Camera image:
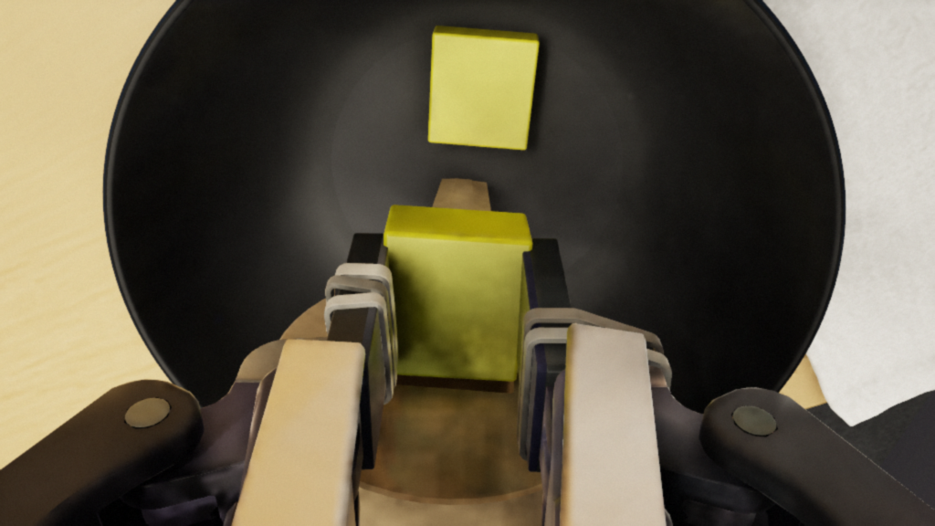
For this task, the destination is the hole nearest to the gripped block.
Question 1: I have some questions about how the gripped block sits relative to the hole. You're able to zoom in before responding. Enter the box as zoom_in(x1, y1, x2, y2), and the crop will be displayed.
zoom_in(270, 190, 570, 490)
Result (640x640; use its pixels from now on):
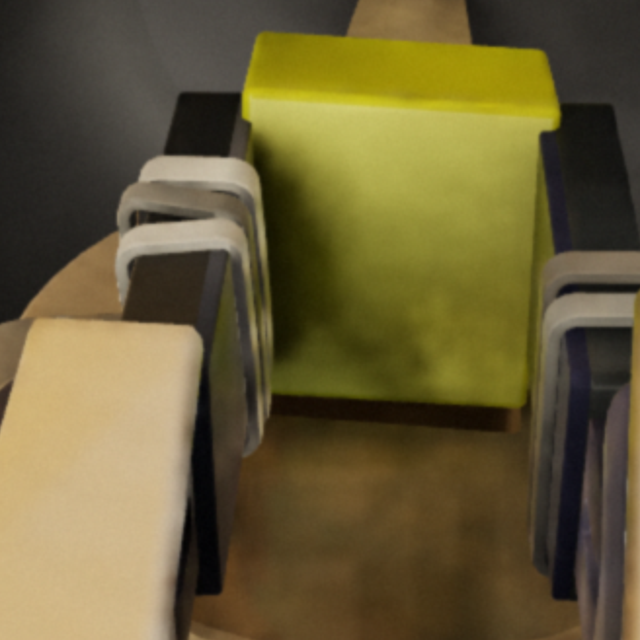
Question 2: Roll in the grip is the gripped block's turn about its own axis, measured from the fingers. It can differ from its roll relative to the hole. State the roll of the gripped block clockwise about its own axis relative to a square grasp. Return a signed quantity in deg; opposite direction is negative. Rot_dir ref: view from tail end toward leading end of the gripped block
0
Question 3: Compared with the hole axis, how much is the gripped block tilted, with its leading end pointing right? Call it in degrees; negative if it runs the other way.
0
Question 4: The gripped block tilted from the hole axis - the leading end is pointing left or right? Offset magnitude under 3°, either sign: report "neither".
neither
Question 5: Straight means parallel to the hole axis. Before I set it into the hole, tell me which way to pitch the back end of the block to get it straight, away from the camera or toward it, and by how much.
Toward the camera by 7°
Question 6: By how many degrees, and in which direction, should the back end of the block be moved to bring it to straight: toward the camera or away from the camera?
7°, toward the camera
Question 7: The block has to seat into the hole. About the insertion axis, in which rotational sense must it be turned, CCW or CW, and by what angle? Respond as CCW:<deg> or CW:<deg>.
CW:2
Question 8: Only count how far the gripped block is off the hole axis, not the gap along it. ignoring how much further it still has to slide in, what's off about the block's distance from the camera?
it's too close
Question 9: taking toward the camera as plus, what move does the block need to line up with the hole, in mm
-1.5 mm
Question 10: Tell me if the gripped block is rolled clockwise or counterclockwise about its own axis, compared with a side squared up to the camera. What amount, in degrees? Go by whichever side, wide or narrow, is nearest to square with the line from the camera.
counterclockwise, 2°
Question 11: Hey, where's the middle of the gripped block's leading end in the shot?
(380, 360)
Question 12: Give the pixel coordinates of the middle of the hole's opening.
(378, 368)
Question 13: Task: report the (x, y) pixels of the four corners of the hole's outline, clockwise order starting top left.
(247, 308), (518, 330), (521, 434), (225, 411)
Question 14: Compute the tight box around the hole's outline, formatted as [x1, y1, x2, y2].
[225, 308, 521, 434]
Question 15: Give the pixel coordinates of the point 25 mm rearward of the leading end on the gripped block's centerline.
(399, 116)
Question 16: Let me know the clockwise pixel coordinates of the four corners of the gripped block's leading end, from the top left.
(247, 312), (515, 328), (526, 412), (232, 395)
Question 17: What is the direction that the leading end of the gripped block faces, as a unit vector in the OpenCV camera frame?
[-0.08, 0.91, 0.41]
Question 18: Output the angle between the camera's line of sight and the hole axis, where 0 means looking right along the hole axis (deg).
51°
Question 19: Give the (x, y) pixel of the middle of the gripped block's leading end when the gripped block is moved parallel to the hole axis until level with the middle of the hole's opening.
(379, 378)
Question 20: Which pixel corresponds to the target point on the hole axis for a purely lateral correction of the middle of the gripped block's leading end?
(379, 350)
